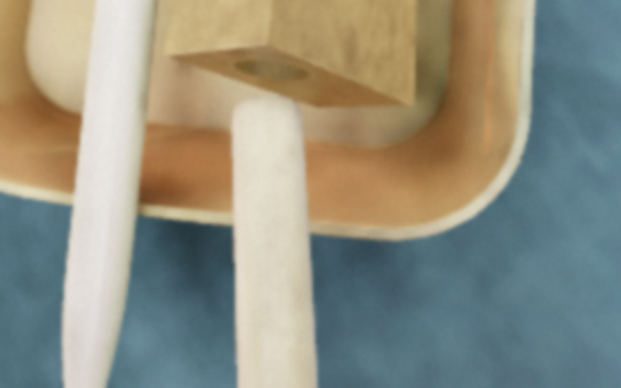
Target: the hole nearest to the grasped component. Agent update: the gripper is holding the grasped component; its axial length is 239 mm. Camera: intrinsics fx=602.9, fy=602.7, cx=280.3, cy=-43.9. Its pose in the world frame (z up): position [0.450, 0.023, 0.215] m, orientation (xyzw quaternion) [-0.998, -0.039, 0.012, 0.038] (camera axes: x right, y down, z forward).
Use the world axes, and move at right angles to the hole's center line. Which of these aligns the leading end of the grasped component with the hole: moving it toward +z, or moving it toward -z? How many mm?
Can't tell exactly from this view: probably between 4.0 mm -z and 7.0 mm +z. A closer look or another angle would help.
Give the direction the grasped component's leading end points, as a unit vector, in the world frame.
[-0.12, 0.94, -0.32]
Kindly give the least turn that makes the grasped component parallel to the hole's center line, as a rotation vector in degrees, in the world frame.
[0, -3, -8]
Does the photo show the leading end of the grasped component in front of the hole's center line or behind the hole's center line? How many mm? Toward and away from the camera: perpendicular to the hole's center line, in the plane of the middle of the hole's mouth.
Hard to tell from this view: somewhere between 8.0 mm in front and 2.0 mm behind. A closer look or another angle would help.
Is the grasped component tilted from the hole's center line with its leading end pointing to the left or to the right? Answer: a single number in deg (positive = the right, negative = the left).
-8.7
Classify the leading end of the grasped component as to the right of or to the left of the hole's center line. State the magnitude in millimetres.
Left, 0.5 mm
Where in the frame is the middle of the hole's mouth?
(272, 70)
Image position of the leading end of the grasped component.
(266, 98)
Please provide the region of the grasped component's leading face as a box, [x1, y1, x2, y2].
[235, 92, 297, 103]
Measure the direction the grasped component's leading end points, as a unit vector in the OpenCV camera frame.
[-0.04, -0.92, 0.39]
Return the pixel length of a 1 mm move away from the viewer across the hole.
1.0
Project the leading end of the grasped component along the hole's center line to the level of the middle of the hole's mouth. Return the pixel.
(269, 70)
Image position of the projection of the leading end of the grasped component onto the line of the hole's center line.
(268, 98)
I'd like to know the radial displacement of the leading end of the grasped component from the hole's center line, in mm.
0.6 mm
